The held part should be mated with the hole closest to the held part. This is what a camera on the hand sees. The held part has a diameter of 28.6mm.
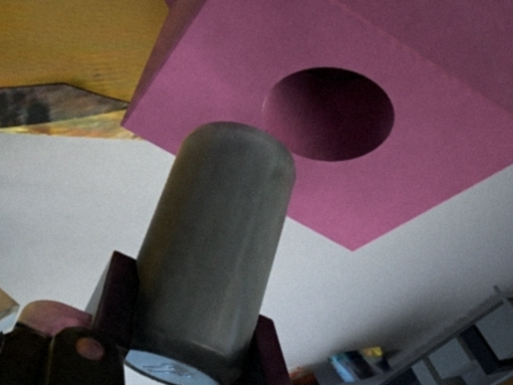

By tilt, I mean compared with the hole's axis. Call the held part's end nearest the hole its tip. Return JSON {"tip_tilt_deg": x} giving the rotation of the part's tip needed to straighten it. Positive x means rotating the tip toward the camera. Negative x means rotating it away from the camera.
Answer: {"tip_tilt_deg": -6}
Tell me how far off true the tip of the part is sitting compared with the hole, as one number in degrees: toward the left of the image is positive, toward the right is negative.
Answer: -3°
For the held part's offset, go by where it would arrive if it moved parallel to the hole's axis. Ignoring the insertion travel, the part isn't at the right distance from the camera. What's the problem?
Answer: It's too close to the camera.
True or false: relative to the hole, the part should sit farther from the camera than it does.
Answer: True
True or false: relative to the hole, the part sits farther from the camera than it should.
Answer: False
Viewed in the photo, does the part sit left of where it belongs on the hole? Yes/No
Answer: Yes
